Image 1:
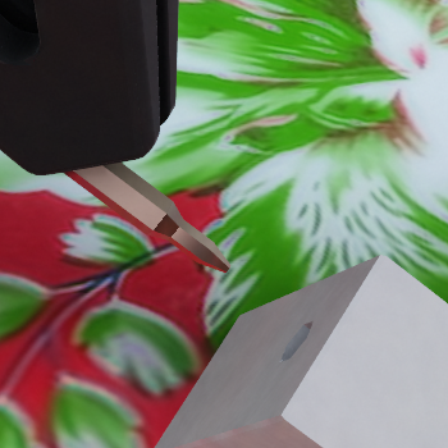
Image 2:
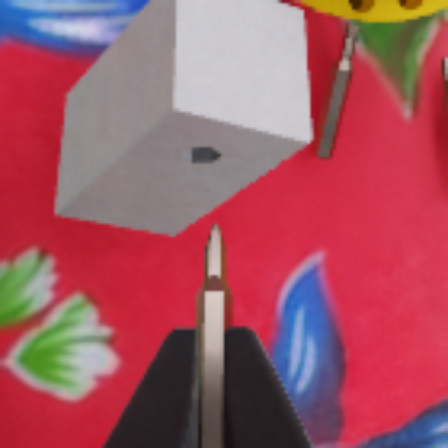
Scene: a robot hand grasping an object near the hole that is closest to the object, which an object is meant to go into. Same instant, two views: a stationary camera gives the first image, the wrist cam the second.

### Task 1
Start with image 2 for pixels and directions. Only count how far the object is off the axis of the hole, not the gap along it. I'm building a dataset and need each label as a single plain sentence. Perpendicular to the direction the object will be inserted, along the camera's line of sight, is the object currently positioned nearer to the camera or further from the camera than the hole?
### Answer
It is positioned nearer to the camera.
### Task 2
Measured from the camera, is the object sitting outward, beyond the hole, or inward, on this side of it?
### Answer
Inward
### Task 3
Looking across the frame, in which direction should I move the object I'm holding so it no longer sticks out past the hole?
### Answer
To the left.
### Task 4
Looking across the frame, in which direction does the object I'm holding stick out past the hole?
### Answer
To the right.
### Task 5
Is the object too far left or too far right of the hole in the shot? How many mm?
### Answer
Right, 2.0 mm
